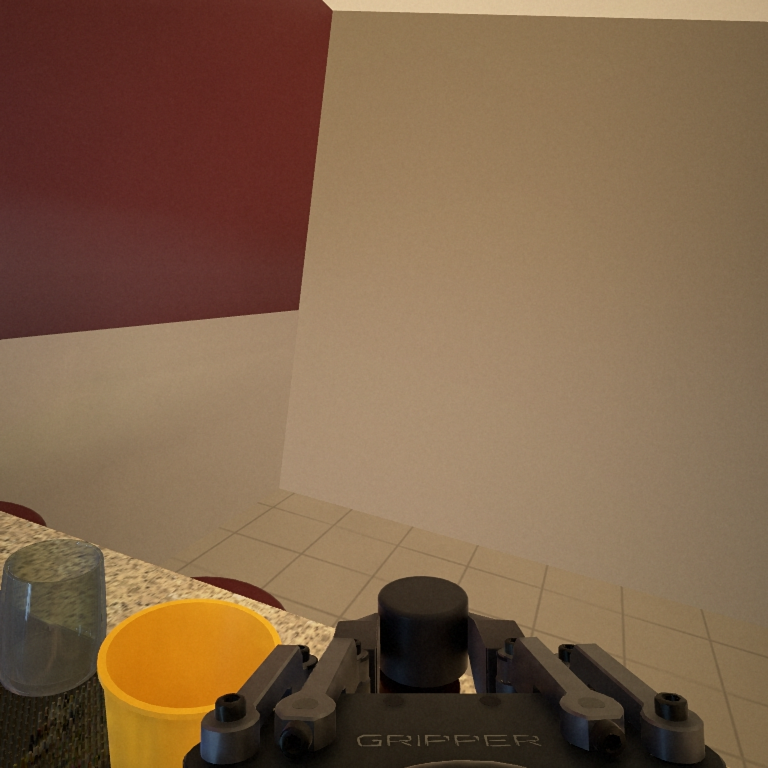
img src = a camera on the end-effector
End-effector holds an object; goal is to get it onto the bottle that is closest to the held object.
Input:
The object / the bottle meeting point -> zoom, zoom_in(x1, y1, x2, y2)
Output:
zoom_in(310, 560, 500, 750)
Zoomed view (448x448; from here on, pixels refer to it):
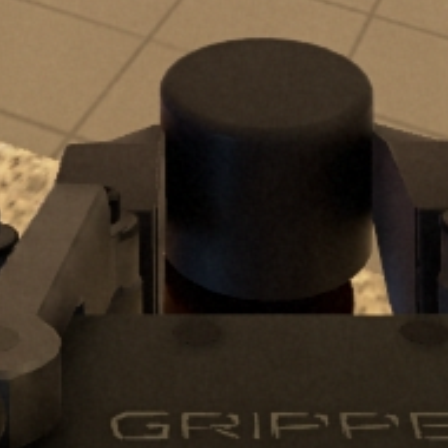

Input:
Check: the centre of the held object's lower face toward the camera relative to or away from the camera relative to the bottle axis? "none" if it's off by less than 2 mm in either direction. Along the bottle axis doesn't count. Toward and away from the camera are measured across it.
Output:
Away

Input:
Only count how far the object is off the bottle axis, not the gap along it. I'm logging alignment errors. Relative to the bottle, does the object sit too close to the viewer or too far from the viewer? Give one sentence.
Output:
It sits too far from the viewer.

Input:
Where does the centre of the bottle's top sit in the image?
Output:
[259, 275]

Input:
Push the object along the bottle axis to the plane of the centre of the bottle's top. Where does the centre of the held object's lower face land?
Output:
[262, 255]

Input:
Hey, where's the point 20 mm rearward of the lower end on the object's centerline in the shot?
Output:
[266, 106]

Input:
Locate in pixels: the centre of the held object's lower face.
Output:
[266, 236]

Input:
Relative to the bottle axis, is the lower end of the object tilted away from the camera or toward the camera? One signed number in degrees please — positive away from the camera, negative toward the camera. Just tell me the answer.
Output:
-4

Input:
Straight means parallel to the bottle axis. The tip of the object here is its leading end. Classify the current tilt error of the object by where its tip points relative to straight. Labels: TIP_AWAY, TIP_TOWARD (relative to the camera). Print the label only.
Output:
TIP_TOWARD

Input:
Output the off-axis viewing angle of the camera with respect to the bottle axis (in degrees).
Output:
53°

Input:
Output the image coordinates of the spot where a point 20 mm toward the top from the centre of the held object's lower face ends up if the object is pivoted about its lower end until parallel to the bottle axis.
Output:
[288, 114]

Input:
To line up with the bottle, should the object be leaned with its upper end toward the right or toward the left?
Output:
Its upper end should be leaned toward the right.

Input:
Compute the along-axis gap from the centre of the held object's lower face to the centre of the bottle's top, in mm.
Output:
3 mm

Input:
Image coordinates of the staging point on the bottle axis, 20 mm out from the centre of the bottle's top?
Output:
[281, 152]
